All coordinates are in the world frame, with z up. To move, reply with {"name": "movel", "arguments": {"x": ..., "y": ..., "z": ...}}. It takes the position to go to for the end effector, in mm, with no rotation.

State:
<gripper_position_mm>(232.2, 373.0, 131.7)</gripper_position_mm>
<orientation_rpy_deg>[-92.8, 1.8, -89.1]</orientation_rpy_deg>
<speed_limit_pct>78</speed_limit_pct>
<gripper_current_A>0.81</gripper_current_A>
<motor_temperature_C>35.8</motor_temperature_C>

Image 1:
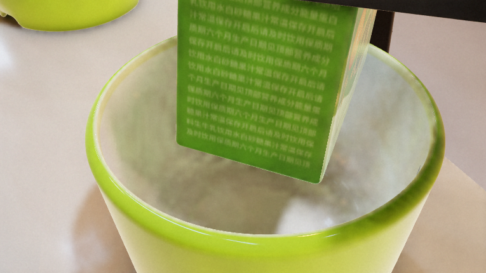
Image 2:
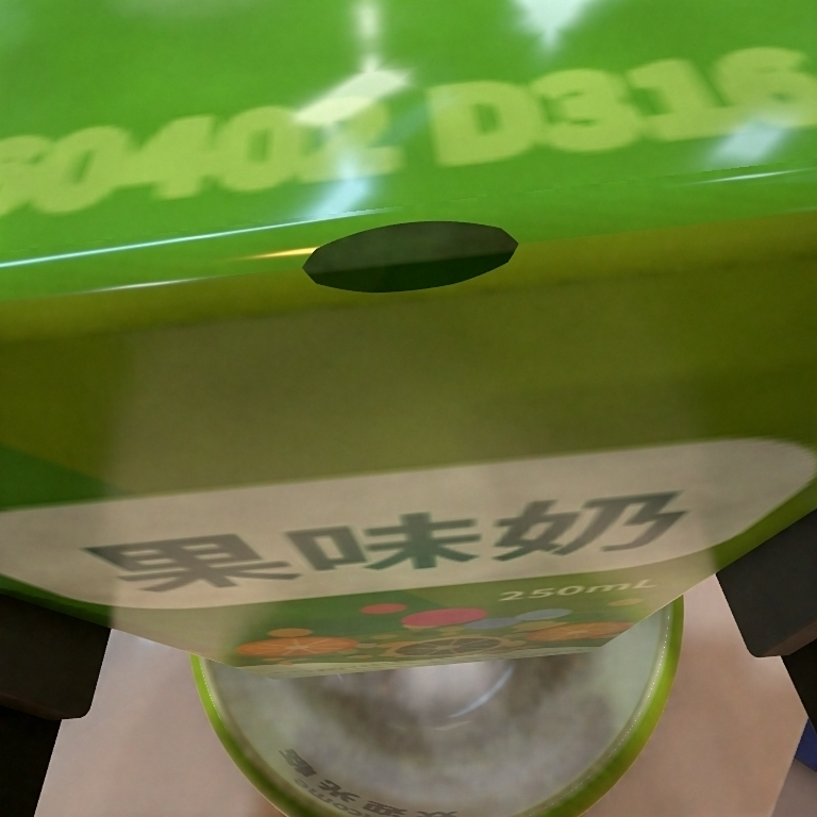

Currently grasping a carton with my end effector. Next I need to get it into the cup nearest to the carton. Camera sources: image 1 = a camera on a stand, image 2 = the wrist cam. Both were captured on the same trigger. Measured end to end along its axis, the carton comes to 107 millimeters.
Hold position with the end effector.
{"name": "movel", "arguments": {"x": 232.2, "y": 373.0, "z": 131.7}}
